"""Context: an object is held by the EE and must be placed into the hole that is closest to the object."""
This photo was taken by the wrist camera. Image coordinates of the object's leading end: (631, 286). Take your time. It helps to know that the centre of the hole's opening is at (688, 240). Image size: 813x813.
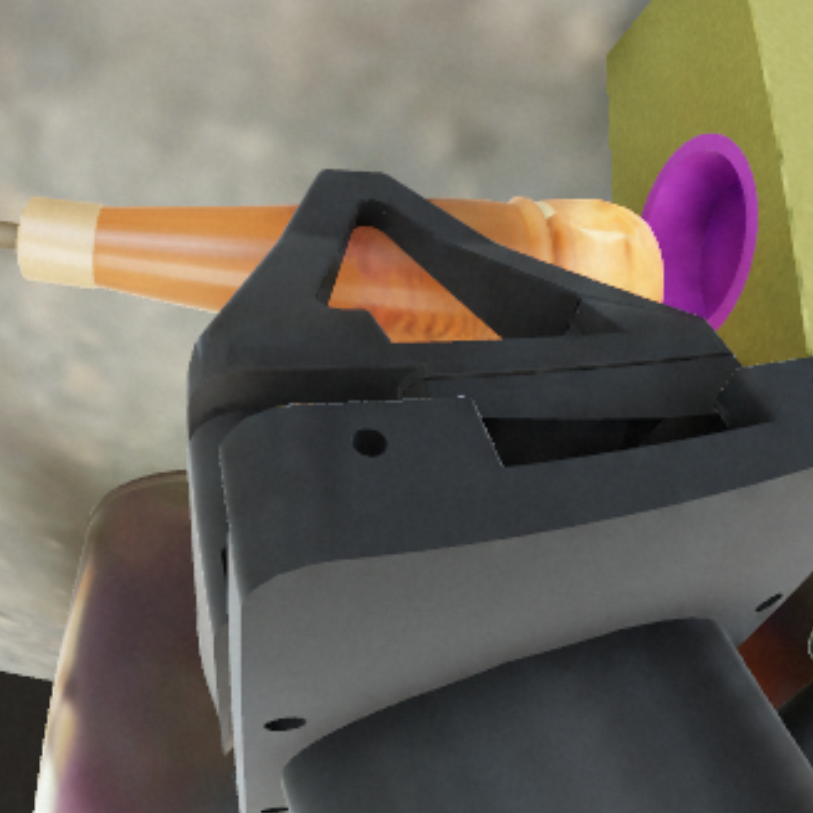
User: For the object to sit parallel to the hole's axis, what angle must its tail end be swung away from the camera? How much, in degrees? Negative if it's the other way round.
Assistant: 1
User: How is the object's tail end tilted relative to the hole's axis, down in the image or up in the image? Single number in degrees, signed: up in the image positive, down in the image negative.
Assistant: -7
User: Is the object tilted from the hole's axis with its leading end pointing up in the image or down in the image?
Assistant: up
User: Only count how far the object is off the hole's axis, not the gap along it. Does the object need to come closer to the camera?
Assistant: Yes.
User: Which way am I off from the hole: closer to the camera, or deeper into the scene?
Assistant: Deeper into the scene.
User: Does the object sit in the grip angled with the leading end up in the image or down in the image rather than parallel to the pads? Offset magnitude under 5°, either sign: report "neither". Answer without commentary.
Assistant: neither
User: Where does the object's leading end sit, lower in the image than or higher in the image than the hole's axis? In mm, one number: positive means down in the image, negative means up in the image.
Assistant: 12.4
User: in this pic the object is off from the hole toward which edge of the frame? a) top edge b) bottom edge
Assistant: b
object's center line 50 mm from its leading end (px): (412, 275)
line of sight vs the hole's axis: 58°
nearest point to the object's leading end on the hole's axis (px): (661, 234)
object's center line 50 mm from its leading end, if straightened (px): (415, 246)
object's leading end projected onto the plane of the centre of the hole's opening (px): (658, 291)
